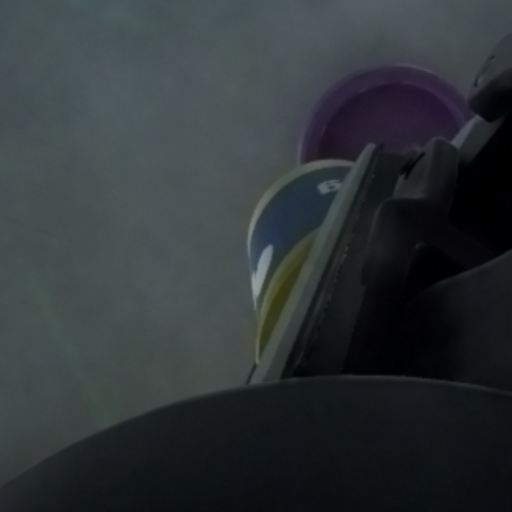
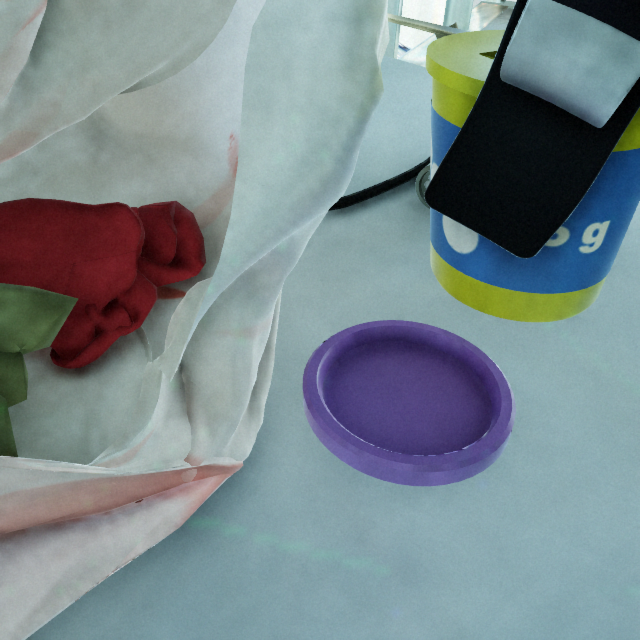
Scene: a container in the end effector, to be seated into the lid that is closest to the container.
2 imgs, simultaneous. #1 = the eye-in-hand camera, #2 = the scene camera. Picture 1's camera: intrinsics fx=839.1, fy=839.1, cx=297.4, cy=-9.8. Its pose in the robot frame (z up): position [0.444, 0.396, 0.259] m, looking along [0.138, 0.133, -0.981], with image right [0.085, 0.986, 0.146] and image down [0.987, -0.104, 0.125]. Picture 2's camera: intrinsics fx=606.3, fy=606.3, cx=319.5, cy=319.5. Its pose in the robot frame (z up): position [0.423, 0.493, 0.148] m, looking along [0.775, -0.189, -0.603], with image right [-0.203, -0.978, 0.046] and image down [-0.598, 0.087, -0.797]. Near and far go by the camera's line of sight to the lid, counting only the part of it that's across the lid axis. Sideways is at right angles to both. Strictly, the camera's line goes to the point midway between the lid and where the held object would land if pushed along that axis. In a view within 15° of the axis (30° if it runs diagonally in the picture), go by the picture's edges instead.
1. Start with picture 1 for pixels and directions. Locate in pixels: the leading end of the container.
(326, 235)
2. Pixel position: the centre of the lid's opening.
(395, 162)
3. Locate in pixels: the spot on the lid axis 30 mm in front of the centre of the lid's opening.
(428, 205)
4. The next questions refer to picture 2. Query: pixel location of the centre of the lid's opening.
(408, 382)
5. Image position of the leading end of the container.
(511, 274)
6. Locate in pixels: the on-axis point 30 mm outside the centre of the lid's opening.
(427, 277)
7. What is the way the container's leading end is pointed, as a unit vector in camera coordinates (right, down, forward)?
[-0.02, 0.80, 0.60]
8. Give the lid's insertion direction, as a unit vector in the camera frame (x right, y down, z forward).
[-0.05, 0.80, 0.60]
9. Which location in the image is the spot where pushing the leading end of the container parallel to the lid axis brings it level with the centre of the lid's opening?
(488, 356)
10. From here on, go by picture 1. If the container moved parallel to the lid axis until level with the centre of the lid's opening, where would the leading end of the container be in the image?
(309, 197)
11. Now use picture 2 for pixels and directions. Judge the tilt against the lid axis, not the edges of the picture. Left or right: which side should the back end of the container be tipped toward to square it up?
Right
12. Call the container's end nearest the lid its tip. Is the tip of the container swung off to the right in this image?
Yes.
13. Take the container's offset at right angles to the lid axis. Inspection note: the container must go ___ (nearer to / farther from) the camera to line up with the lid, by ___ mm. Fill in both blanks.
Nearer to, 17.1 mm
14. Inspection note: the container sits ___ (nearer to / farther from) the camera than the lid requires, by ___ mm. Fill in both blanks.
Farther from, 17.1 mm
